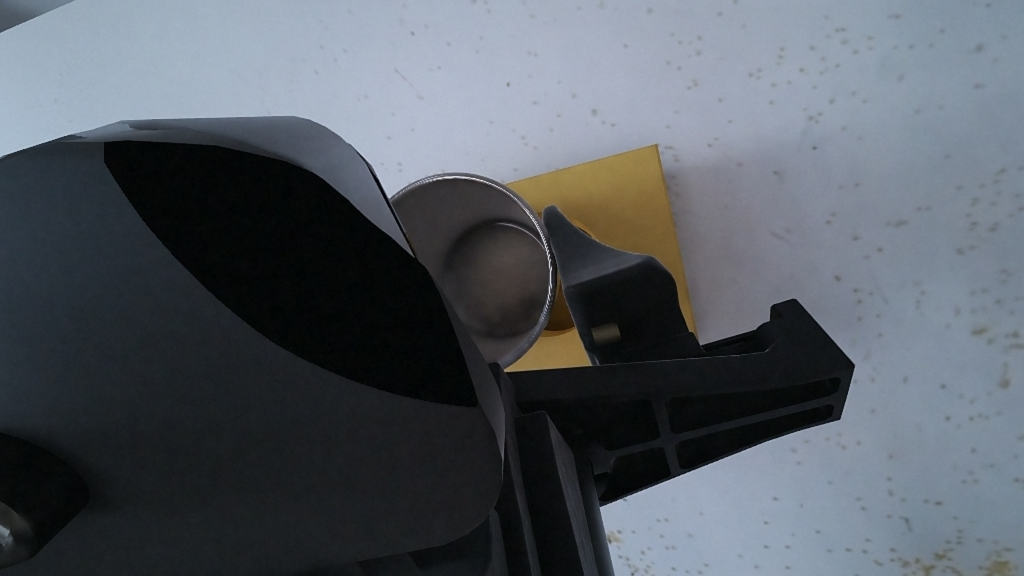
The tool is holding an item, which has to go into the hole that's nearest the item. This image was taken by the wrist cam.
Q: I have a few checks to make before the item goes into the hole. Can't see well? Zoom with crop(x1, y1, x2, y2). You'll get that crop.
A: crop(360, 170, 680, 490)
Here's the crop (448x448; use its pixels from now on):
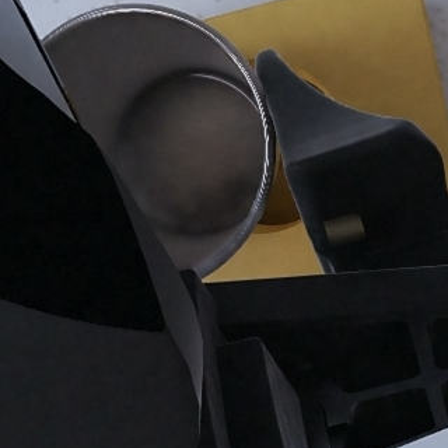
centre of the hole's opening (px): (256, 146)
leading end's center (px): (196, 151)
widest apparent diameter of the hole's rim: 175 px
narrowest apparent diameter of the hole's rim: 172 px
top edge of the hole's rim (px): (256, 58)
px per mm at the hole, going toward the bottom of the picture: 2.7
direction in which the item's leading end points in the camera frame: [0.17, -0.02, 0.98]
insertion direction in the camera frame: [0.24, 0.00, 0.97]

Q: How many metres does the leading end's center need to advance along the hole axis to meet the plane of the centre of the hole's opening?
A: Can't tell exactly from nearly end-on: about 0.0000 to 0.0180 m. A look from the side would settle it.
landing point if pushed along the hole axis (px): (197, 152)
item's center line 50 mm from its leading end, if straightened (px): (149, 147)

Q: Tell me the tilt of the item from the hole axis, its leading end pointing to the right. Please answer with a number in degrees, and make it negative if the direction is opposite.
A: -3.9

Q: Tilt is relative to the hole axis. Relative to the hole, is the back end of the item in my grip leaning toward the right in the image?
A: Yes

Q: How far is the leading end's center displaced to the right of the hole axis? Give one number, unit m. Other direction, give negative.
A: -0.0223

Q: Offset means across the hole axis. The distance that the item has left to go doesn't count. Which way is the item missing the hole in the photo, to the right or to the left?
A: It's missing it to the left.

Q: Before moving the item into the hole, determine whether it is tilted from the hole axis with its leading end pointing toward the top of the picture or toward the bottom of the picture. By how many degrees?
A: up, 1.2 degrees

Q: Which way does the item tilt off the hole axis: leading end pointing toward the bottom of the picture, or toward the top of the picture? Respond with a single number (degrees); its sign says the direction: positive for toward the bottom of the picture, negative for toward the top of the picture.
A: -1.2

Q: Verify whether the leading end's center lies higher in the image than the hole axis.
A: no

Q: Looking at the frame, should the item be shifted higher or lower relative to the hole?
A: Higher

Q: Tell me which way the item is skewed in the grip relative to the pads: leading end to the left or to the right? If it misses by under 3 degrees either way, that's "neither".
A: neither
